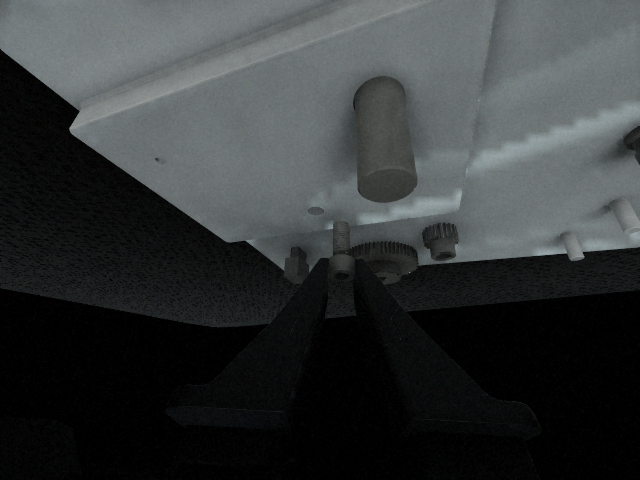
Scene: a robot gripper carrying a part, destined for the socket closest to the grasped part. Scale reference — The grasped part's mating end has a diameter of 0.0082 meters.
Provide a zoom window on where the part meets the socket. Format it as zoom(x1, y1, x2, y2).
zoom(290, 140, 450, 300)
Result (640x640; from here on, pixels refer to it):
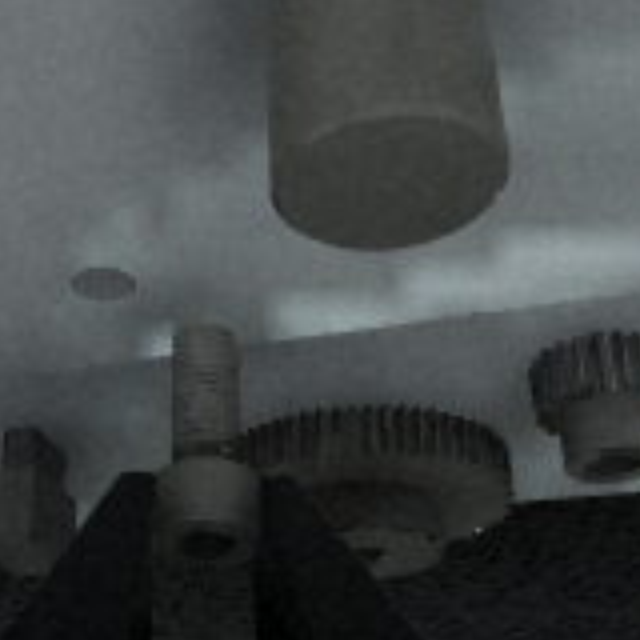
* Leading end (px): (204, 342)
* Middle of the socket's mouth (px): (103, 286)
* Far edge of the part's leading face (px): (203, 361)
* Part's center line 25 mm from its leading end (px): (205, 520)
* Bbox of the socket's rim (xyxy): [71, 268, 135, 302]
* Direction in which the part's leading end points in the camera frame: [0.04, -0.84, 0.55]
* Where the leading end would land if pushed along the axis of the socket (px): (205, 248)
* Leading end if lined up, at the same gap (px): (99, 375)
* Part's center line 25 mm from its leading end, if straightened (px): (204, 530)
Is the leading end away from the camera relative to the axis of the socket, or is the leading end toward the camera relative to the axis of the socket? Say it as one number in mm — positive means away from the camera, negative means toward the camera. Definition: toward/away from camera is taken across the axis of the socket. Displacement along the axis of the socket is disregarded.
-10
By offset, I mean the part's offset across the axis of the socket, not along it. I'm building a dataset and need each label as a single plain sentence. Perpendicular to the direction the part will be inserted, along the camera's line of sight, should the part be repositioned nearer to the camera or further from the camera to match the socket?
It should be repositioned further from the camera.
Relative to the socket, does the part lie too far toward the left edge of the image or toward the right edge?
It lies too far toward the right edge.
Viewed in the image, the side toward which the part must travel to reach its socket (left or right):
Left
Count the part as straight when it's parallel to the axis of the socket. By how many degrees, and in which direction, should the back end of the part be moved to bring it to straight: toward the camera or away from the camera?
6.6°, away from the camera
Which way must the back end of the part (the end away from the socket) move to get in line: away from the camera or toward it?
Away from the camera
